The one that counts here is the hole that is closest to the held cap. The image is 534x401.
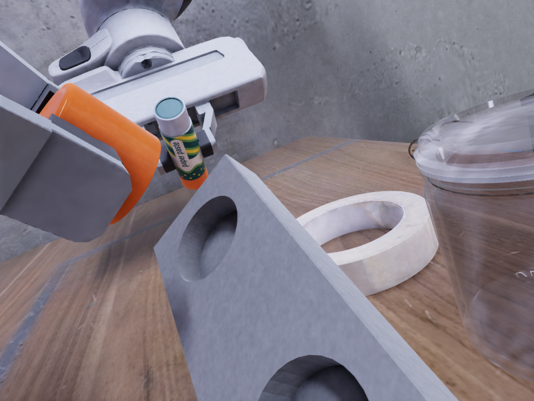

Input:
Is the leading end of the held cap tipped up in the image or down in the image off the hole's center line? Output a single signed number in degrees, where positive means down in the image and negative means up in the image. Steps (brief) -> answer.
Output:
Leading end at (129, 179)
10 mm back along its center line: (95, 160)
If it were straight, that would be at (94, 160)
The difference has a component of 0.5 px up in the image
At about 4.03 px/mm, that's 0.5 / 4.03 = 0.1 mm
Its back end leans asin(0.1 / 10) = 1° that way, so its leading end points down in the image
Answer: 1
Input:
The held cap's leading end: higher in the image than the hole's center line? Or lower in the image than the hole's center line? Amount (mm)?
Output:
higher, 4.8 mm
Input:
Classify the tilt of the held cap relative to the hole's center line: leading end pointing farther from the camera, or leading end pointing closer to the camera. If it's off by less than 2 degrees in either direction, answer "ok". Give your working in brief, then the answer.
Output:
If it were straight, the held cap would be seen about 72° from end-on
It's seen about 71° from end-on
Its back end leans 72 - 71 = 1° closer to the camera, so its leading end points farther from the camera
Answer: ok
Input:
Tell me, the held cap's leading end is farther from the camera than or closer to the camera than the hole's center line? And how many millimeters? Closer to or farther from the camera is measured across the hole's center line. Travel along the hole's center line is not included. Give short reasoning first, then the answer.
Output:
Leading end at (129, 179), hole at (205, 237)
Gap along the axis ≈ 34.5 mm
Pushed straight in, it lands at (226, 231)
Its miss has a component of 15.8 px closer to the camera
Scale that way ≈ 1.62 px/mm
Offset = 15.8 / 1.62 = 9.8 mm
Answer: closer, 9.8 mm
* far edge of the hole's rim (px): (186, 226)
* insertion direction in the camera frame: [0.68, 0.44, 0.58]
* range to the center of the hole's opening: 13.6 cm
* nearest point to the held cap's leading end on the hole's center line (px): (111, 189)
